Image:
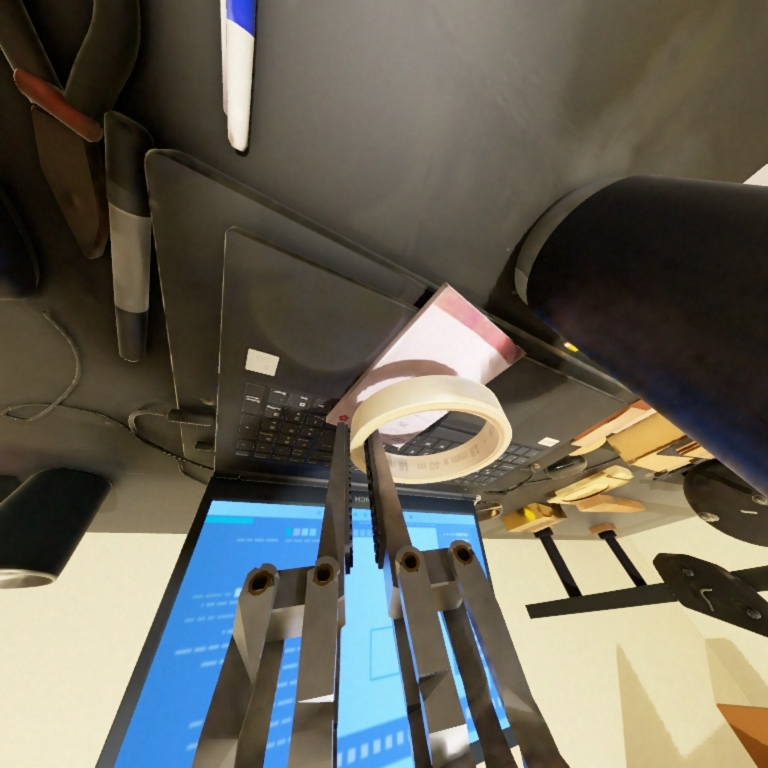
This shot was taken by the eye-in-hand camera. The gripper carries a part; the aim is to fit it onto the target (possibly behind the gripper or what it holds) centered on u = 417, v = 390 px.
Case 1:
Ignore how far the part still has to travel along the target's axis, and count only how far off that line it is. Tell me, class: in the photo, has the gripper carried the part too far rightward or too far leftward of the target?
It has carried it too far leftward.

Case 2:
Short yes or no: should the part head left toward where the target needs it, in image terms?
No

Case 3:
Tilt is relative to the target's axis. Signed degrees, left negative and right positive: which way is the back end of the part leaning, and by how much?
-5.1°

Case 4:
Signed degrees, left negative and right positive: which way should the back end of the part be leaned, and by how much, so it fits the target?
+5.1°

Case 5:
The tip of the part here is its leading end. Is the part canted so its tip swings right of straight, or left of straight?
Right
